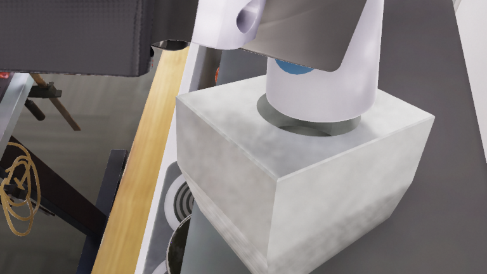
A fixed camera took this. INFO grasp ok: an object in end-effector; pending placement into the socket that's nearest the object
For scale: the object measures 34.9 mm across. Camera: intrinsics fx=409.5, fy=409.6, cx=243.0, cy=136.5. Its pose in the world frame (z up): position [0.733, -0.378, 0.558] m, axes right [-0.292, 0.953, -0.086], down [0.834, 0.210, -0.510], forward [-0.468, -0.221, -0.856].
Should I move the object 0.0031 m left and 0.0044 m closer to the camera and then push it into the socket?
Not yet. That move goes the wrong way. Tilt the object's back end 6 degrees right, pivoting on its leading end. Shift the object 0.0031 m left and 0.0044 m farther from the camera. Then guide it straight in.
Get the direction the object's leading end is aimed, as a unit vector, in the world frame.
[0.46, 0.10, -0.88]
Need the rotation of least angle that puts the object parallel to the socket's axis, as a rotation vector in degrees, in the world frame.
[-5, -1, -3]
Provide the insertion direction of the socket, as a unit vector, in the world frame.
[0.48, 0.00, -0.88]
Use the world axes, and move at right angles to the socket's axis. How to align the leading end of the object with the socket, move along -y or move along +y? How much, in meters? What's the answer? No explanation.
0.0034 m -y
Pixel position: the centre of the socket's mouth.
[308, 109]
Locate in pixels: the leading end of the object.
[319, 99]
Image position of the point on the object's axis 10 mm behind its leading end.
[321, 70]
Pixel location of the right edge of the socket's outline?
[361, 117]
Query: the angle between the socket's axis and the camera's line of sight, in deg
63
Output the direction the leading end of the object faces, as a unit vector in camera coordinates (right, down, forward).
[0.04, 0.86, 0.51]
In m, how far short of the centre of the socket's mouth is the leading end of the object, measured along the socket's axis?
0.0063 m
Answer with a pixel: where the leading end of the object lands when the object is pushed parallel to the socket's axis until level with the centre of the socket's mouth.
[316, 116]
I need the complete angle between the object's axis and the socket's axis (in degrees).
6
